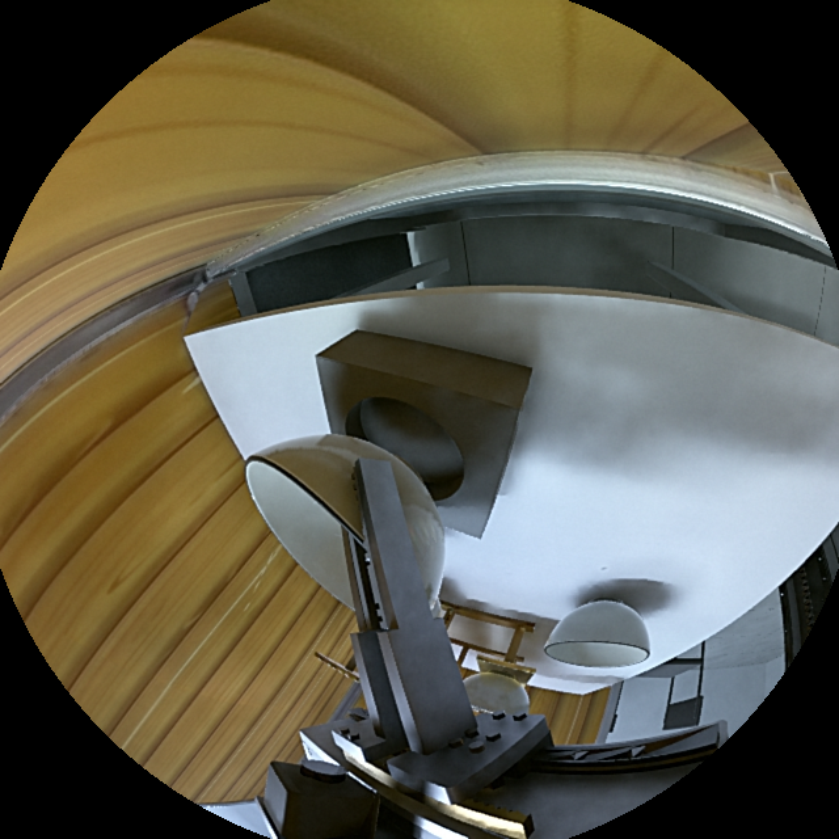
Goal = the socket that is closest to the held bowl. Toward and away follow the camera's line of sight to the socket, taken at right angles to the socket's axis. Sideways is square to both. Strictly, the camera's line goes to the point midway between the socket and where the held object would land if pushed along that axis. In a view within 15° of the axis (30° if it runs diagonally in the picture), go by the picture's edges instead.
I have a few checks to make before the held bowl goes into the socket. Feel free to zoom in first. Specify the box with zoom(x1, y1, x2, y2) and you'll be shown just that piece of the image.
zoom(250, 350, 570, 670)
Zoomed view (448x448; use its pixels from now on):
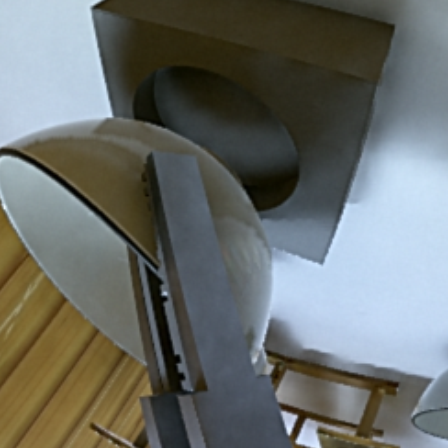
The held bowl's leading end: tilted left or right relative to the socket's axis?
right
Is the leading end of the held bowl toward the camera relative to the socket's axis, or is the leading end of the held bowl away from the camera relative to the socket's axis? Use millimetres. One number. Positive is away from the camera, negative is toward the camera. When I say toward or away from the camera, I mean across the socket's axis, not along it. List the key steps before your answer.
Leading end at (206,183), socket at (209,147)
Gap along the axis ≈ 11.5 mm
Pushed straight in, it lands at (218,165)
Its miss has a component of 9.7 px away from the camera
Scale that way ≈ 1.41 px/mm
Offset = 9.7 / 1.41 = 6.9 mm
=> 6.9
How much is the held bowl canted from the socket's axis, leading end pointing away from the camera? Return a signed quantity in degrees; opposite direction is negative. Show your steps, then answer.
If it were straight, the held bowl would be seen about 57° from end-on
It's seen about 56° from end-on
Its rear end leans 57 - 56 = 1° toward the camera, so its leading end points away from the camera
=> 1
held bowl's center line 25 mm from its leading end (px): (167,221)
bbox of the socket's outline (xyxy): [132, 65, 299, 212]
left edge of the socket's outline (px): (135,92)
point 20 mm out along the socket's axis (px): (185,179)
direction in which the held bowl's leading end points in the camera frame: [0.54, -0.47, 0.70]
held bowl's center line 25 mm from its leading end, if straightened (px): (174,228)
